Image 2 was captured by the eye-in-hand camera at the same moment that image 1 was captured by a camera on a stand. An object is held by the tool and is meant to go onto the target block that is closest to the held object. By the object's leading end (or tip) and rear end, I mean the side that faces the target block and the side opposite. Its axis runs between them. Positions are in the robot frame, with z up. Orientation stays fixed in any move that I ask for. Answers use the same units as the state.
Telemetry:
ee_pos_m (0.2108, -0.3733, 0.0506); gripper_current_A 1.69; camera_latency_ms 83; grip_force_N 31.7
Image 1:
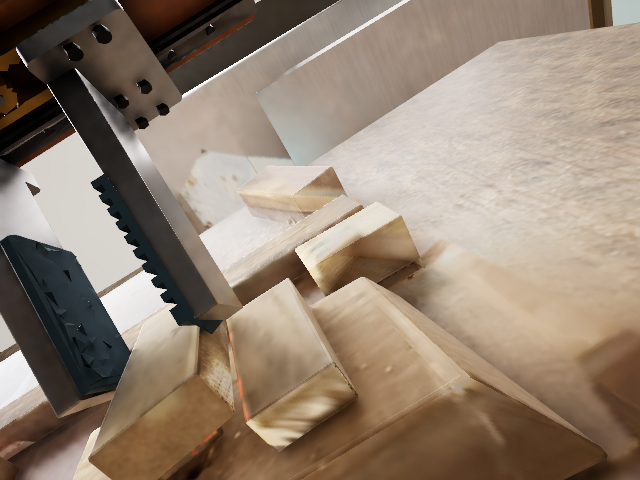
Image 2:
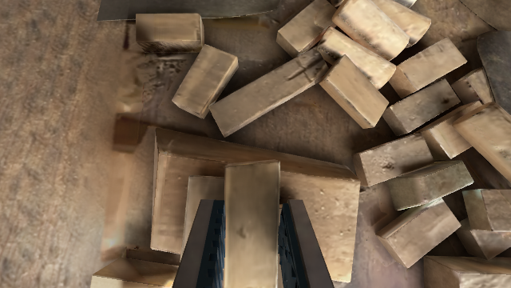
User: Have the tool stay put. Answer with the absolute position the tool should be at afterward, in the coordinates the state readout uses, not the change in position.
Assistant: (0.2108, -0.3733, 0.0506)

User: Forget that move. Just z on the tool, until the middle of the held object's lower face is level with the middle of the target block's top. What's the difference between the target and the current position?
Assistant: (0.0000, 0.0000, -0.0056)
